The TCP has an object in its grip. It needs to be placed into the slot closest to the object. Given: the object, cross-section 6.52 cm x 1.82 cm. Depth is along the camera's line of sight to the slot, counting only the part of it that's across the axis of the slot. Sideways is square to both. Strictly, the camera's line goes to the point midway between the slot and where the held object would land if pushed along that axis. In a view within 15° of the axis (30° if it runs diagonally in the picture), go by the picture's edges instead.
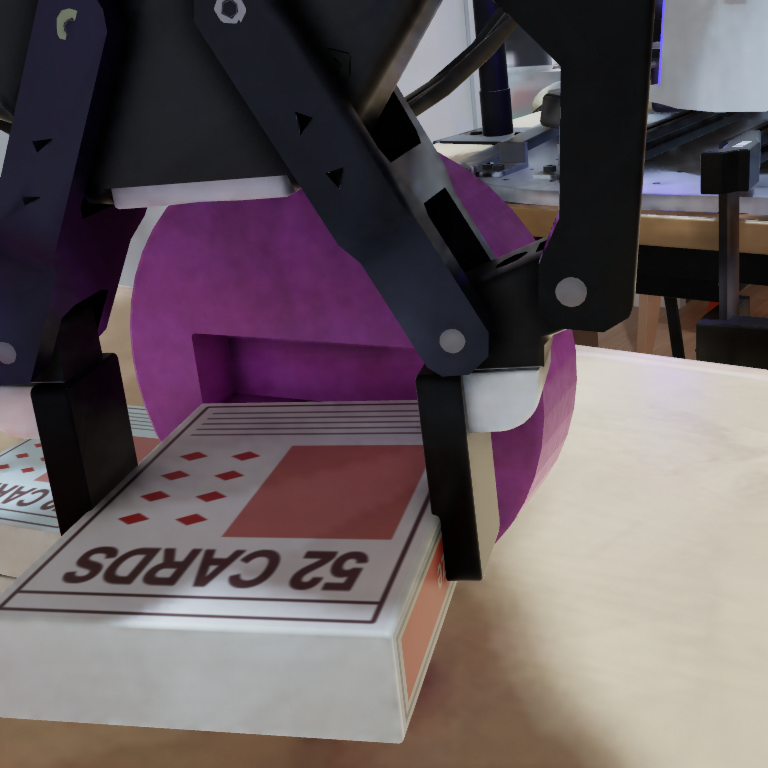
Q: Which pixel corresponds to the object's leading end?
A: (344, 438)
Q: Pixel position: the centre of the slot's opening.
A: (318, 384)
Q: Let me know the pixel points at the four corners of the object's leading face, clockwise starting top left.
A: (200, 402), (487, 397), (494, 476), (213, 476)
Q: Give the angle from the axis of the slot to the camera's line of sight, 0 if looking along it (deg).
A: 37°
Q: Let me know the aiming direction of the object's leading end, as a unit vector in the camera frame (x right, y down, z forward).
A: [0.23, -0.35, 0.91]
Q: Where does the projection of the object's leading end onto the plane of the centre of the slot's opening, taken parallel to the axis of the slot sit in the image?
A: (366, 419)
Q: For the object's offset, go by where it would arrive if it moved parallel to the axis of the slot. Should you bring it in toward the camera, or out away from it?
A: Out away from it
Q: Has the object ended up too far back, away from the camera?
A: No
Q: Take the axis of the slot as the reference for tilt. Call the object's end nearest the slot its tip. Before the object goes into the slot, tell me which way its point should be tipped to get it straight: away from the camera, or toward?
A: Toward
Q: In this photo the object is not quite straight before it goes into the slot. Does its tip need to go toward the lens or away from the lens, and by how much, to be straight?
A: Toward the lens, 11°
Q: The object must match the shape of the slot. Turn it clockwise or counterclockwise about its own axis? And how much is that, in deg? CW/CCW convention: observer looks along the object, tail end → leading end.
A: clockwise, 1°
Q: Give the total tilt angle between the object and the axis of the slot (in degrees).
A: 13°
